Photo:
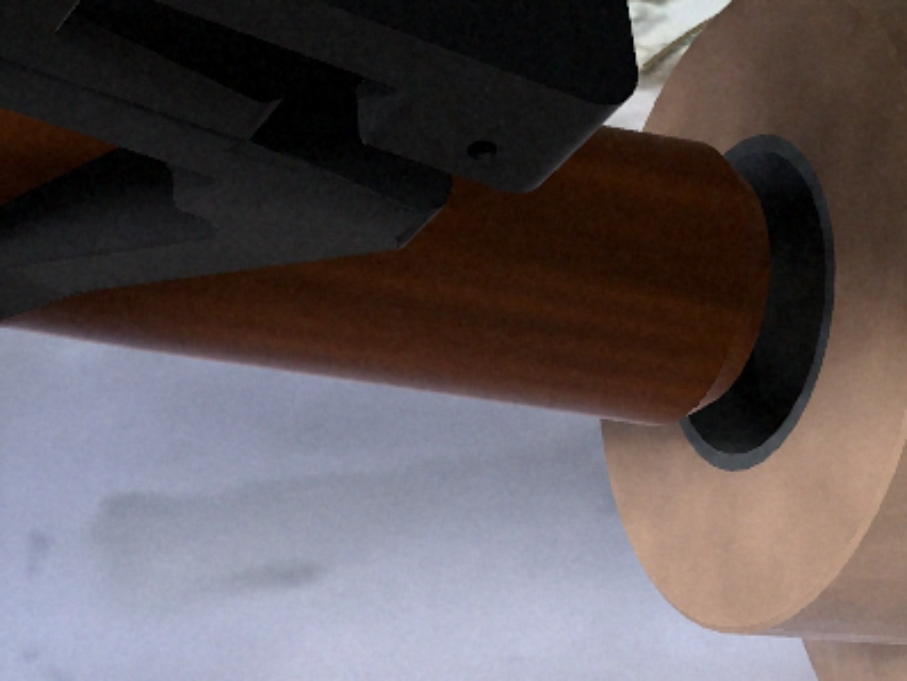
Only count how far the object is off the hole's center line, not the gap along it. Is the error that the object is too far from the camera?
No

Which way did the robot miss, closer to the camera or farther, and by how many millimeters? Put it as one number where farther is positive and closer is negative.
-3.7 mm

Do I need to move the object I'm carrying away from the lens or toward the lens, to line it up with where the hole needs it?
I need to move it away from the lens.

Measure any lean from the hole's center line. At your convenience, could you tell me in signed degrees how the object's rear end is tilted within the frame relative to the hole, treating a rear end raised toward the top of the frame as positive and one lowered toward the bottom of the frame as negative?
+2°

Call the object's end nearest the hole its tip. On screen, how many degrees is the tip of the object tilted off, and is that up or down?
2°, down

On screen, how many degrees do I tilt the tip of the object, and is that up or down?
2°, up

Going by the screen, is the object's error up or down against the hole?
The error is up on the screen.
